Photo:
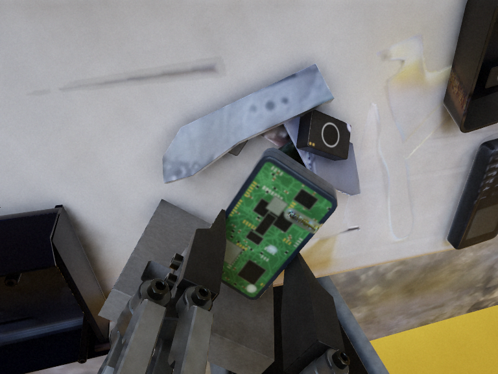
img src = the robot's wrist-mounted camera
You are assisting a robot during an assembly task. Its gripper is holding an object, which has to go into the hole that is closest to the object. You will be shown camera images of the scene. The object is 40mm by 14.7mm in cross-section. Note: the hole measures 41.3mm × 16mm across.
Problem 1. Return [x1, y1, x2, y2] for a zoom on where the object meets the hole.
[60, 100, 310, 350]
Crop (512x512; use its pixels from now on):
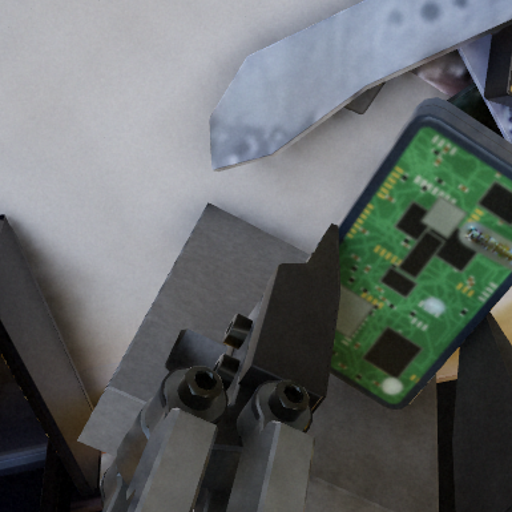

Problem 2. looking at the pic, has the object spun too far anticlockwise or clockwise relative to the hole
clockwise

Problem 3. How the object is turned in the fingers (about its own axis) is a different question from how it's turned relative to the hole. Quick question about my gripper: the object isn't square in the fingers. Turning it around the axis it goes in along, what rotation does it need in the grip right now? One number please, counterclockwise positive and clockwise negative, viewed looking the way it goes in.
10.0°

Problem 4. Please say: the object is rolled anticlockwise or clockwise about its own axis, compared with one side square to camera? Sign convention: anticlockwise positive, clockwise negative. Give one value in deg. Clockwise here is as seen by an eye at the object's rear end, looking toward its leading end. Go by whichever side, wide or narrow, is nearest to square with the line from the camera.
10.5

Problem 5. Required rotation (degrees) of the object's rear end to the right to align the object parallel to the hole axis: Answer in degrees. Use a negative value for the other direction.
-0.1
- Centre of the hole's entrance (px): [244, 379]
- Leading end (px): [339, 359]
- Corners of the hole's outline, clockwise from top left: [182, 326], [317, 389], [308, 434], [163, 368]
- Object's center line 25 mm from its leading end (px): [389, 293]
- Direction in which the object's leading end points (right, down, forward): [-0.52, 0.75, 0.42]

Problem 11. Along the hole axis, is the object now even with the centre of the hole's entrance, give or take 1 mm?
No
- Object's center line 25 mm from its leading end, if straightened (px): [389, 294]
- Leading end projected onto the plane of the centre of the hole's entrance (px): [303, 405]
